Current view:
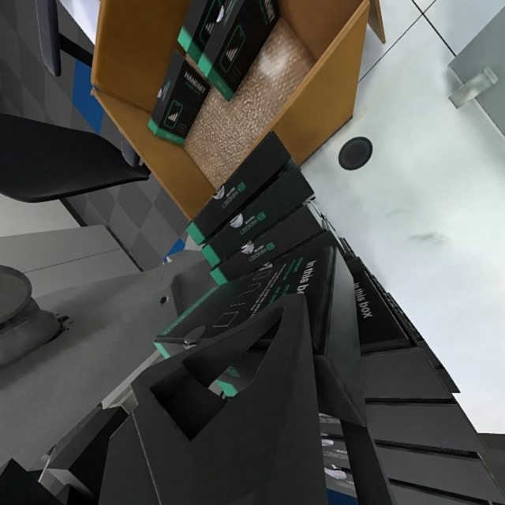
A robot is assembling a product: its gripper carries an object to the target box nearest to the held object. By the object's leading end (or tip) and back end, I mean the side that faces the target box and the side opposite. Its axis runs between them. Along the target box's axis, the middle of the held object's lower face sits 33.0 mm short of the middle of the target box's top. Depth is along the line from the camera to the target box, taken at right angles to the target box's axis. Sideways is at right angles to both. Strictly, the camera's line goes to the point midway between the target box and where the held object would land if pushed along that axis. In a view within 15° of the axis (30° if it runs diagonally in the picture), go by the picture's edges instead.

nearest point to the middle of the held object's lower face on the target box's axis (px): [266, 287]
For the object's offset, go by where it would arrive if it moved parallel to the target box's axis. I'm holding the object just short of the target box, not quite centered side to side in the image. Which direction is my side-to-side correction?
Rightward.
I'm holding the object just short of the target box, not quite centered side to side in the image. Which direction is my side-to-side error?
Leftward.
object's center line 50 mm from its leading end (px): [243, 310]
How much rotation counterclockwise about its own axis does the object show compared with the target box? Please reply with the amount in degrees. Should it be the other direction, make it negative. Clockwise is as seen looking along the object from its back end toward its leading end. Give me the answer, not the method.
-6
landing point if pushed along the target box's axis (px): [270, 272]
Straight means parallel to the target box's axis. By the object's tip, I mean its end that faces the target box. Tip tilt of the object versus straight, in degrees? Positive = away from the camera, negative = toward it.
-9°
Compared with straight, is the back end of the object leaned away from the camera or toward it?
Away from the camera
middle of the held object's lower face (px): [263, 283]
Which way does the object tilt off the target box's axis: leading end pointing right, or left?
right
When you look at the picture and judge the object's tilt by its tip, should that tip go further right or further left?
The tip should go further left.
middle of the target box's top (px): [272, 275]
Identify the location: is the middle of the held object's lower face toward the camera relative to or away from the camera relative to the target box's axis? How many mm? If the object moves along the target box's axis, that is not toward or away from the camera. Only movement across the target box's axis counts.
toward, 2.1 mm
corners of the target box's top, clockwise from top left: [224, 289], [329, 228], [347, 255], [236, 306]
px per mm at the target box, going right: 0.7
